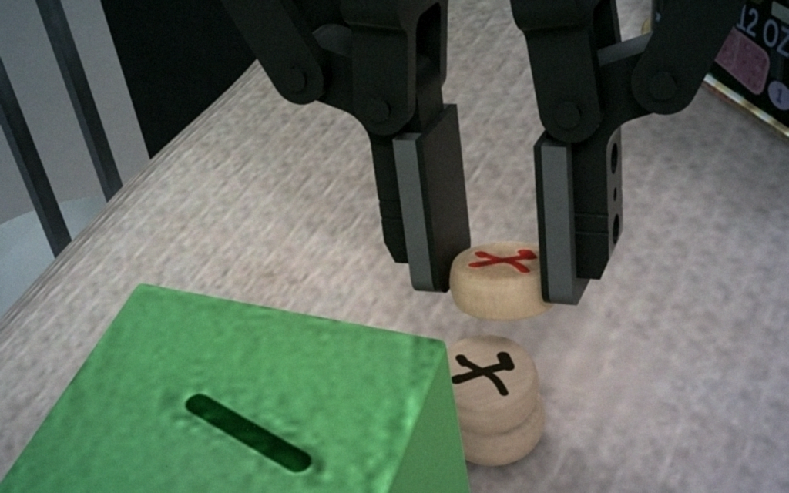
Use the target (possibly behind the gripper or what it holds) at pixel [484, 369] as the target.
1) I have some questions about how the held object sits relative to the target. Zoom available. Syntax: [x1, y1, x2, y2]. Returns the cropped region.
[370, 180, 610, 420]
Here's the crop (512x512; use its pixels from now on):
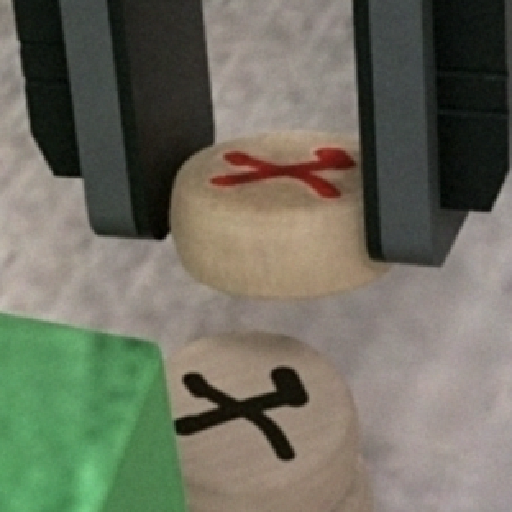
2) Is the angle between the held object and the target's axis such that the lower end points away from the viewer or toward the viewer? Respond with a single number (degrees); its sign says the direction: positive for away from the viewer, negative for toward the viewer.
-20
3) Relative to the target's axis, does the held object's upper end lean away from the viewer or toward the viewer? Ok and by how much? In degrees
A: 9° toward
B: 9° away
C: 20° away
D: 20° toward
C
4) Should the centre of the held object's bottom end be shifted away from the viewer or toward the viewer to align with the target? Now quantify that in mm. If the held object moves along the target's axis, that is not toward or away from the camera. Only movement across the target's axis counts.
5.3 mm toward
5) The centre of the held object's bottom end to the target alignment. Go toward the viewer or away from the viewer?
Toward
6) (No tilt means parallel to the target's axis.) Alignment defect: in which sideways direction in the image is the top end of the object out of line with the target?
Right
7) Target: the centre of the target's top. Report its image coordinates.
(243,403)
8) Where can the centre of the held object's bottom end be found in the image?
(290,257)
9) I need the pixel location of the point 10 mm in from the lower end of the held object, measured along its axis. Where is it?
(286,168)
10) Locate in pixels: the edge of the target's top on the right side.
(352,395)
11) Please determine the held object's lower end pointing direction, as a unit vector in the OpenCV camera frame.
[0.08, 0.93, 0.36]
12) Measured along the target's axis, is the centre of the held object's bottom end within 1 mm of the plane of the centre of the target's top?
No
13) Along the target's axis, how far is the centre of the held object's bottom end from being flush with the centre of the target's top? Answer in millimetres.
16.1 mm
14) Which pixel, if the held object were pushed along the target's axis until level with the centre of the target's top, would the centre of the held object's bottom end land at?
(298,363)
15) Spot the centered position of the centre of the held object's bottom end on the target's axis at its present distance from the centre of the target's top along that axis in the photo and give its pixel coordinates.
(233,298)
